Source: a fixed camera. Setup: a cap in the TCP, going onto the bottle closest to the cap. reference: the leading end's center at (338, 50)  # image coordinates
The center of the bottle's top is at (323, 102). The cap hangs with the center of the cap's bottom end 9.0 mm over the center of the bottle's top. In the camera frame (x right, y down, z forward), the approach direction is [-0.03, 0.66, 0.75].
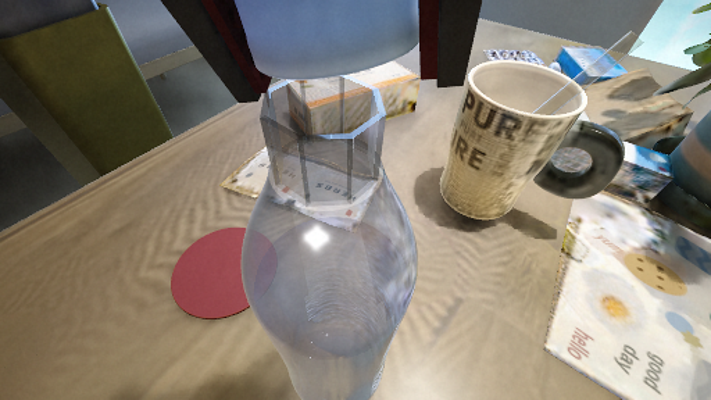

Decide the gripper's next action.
Tilt the cap's upper end 10 degrees right and 8 degrees closer to the camera, pivoting on its leading end. Move the cap 3.4 mm left and 3.5 mm closer to the camera. Then slide it straight on.
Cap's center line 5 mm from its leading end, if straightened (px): (338, 22)
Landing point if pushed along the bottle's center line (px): (339, 93)
